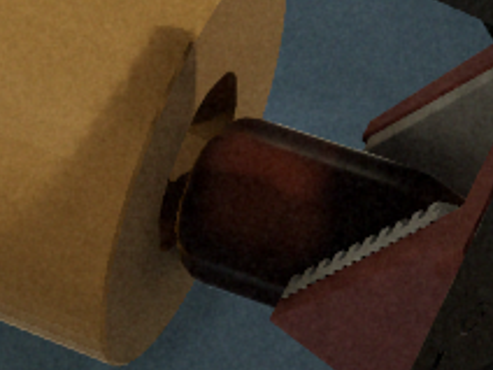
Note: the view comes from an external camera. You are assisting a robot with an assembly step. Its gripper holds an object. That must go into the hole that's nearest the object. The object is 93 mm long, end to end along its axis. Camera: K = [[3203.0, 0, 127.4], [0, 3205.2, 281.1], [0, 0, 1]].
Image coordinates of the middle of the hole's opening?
(198, 162)
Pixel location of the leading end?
(199, 190)
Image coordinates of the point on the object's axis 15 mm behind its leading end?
(290, 221)
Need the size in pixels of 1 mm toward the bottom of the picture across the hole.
6.7
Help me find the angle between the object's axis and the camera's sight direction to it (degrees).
74
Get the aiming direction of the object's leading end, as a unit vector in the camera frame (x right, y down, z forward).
[-0.90, -0.31, 0.30]
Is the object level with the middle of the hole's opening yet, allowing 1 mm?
yes
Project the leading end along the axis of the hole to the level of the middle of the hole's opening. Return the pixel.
(194, 188)
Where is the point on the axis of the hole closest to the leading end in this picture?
(203, 163)
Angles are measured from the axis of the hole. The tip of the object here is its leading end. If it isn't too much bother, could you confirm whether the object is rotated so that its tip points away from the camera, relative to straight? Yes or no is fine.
Yes
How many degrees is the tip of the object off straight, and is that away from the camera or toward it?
4°, away from the camera
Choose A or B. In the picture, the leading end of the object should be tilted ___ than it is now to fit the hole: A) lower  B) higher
B
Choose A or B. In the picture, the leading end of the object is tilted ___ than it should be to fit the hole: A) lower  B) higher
A
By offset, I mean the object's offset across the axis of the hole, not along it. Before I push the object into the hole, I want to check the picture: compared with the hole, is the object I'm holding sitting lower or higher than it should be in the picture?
lower
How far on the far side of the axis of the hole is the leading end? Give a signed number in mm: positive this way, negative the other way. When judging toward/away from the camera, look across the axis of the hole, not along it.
4
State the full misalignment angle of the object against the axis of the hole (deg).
4
